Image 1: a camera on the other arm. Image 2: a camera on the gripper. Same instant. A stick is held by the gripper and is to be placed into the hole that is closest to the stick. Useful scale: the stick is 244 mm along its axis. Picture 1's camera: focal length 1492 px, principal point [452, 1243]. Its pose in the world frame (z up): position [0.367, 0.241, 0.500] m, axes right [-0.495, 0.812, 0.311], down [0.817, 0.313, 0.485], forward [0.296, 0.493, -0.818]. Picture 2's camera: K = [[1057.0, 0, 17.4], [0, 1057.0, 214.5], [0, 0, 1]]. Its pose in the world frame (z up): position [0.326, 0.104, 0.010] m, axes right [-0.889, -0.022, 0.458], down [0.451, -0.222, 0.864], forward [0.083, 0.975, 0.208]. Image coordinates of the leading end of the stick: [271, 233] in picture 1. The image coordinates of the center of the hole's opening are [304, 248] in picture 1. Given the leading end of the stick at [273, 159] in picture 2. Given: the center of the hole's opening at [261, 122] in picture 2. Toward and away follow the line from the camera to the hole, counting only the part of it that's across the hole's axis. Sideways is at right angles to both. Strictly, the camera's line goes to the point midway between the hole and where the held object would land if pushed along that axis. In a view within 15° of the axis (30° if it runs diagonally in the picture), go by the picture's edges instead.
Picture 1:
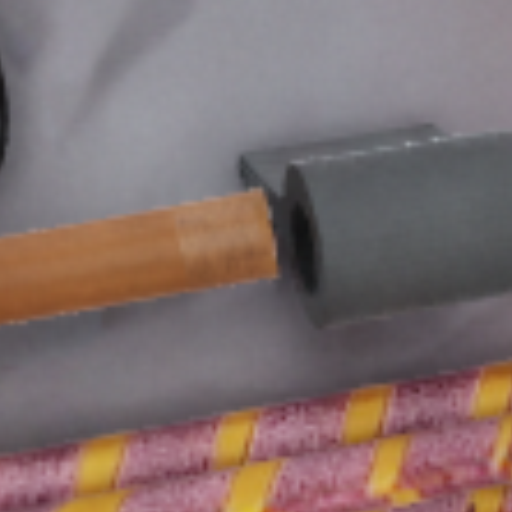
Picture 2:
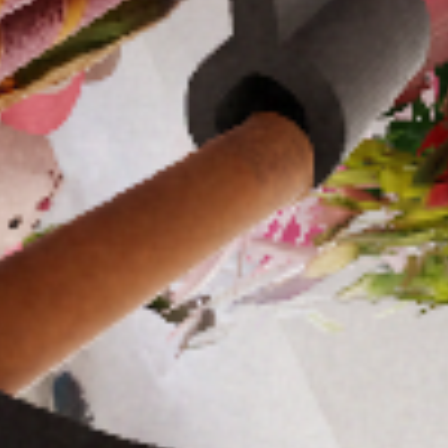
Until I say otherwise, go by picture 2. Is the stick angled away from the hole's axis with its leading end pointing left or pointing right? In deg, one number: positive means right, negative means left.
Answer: 8
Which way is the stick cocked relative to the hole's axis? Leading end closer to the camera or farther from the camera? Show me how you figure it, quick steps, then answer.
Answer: Leading end at [273, 159]
50 mm back along its center line: [134, 246]
If it were straight, that would be at [154, 288]
The difference has a component of 14.3 px closer to the camera
At about 4.45 px/mm, that's 14.3 / 4.45 = 3.2 mm
Its tail end leans asin(3.2 / 50) = 4° that way, so its leading end points farther from the camera
=> farther
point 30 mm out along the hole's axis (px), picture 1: [187, 268]
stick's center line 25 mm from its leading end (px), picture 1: [171, 251]
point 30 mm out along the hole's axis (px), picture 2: [196, 187]
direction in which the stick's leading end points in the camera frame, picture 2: [0.62, -0.32, 0.71]
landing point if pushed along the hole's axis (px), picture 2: [289, 140]
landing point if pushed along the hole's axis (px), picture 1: [305, 227]
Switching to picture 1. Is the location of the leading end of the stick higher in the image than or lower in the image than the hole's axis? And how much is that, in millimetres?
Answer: 4.3 mm higher
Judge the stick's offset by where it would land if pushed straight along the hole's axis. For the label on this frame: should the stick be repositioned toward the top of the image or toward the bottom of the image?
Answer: Bottom
